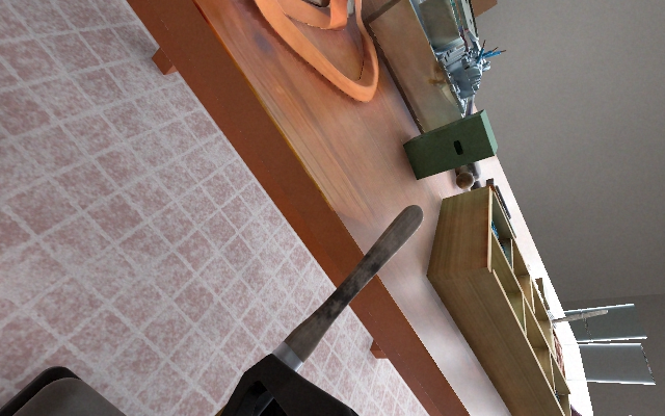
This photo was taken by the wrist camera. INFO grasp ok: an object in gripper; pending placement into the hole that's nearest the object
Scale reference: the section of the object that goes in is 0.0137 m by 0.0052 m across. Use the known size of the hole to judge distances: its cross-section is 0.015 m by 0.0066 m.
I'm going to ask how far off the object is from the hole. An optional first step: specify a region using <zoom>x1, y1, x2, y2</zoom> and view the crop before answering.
<zoom>290, 80, 490, 280</zoom>
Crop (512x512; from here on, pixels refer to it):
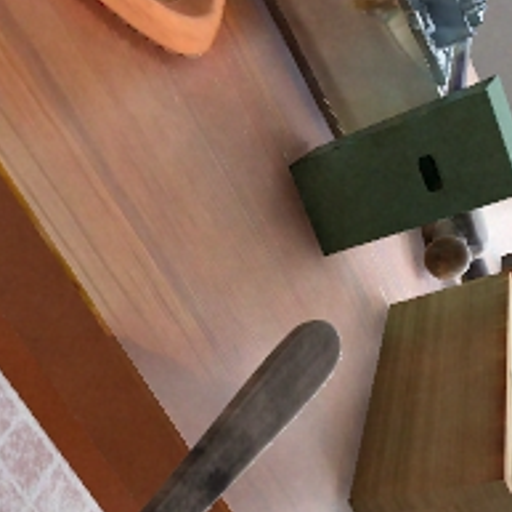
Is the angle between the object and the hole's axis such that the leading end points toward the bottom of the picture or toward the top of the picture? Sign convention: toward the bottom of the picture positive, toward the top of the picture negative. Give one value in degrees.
-20
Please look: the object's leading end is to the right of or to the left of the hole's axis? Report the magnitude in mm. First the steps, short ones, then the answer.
Leading end at (330, 330), hole at (430, 173)
Gap along the axis ≈ 174.5 mm
Pushed straight in, it lands at (448, 166)
Its miss has a component of 17.2 px right
Scale that way ≈ 2.64 px/mm
Offset = 17.2 / 2.64 = 6.5 mm
=> Right, 6.5 mm
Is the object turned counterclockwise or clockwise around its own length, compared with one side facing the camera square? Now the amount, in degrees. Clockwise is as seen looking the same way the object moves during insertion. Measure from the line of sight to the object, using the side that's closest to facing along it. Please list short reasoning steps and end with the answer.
Across its leading end, its midline runs from (321, 316) to (339, 345)
Square to the camera, that would run from (316, 319) to (345, 342)
So it's rolled about 28° clockwise
=> Clockwise, 28°
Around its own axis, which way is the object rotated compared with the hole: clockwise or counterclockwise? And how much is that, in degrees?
Counterclockwise, 5°
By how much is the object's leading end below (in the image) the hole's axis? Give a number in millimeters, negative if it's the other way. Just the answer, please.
-3.8
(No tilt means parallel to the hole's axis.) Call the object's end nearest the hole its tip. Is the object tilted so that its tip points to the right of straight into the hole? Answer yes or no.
yes
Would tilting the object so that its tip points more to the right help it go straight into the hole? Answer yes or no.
no
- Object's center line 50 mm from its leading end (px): (198, 481)
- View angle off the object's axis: 52°
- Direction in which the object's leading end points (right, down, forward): [0.66, -0.60, 0.46]
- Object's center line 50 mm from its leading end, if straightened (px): (255, 435)
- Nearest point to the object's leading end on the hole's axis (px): (301, 339)
